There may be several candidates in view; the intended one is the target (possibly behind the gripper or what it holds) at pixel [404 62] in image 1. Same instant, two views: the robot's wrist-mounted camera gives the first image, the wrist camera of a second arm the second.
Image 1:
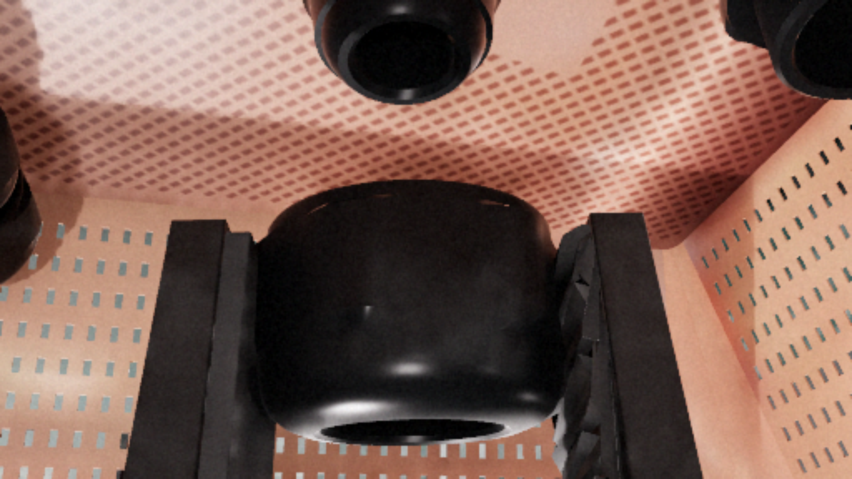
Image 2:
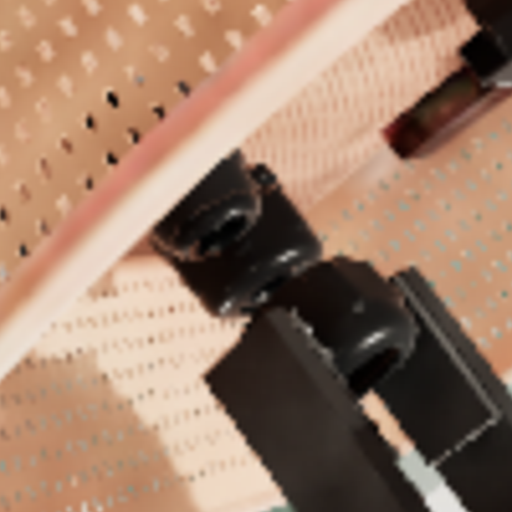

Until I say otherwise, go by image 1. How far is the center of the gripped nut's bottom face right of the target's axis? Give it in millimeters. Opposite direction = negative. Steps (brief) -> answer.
Leading end at [409, 236], target at [404, 62]
Gap along the axis ≈ 28.1 mm
Pushed straight on, it lands at [403, 78]
Its miss has a component of 1.5 px left
Scale that way ≈ 6.59 px/mm
Offset = 1.5 / 6.59 = 0.2 mm
Answer: -0.2
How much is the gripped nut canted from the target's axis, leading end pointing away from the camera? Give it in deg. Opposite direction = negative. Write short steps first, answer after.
Leading end at [409, 236]
20 mm back along its center line: [412, 382]
If it were straight, that would be at [413, 375]
The difference has a component of 8.5 px farther from the camera
At about 2.74 px/mm, that's 8.5 / 2.74 = 3.1 mm
Its rear end leans asin(3.1 / 20) = 9° that way, so its leading end points closer to the camera
Answer: -9
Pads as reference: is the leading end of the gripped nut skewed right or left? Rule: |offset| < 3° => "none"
none
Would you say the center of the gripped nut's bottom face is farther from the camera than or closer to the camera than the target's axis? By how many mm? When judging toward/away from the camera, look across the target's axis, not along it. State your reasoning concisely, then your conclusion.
Image 1: leading end at [409, 236], target at [404, 62]
Image 2: leading end at [295, 308], target at [223, 234]
Let g be the gap along the axis, d the offset away from image 1's camera, and s the offset to the right in image 1
s ≈ -0.2 mm
In image 1 it looks 23.3 mm out along the axis: 0.75 g + 0.67 d = 23.3
In image 2 it looks 26.0 mm out along the axis: 0.95 g - 0.21 d - 0.24 s = 26.0
Solving: g = 28.1 mm, d = 3.4 mm
Answer: 3.4 mm farther
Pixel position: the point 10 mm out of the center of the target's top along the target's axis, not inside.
[406, 115]
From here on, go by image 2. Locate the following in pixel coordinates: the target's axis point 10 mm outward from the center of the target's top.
[246, 263]
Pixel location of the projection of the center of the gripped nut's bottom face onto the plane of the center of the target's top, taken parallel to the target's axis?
[231, 226]
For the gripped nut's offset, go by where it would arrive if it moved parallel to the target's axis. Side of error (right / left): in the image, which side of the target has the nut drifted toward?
Right
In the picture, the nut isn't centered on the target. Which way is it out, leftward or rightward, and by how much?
Rightward, 2.8 mm
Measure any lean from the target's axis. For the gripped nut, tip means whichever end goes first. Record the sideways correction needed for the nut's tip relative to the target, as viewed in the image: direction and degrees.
Right, 7°
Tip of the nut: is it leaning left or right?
Left.
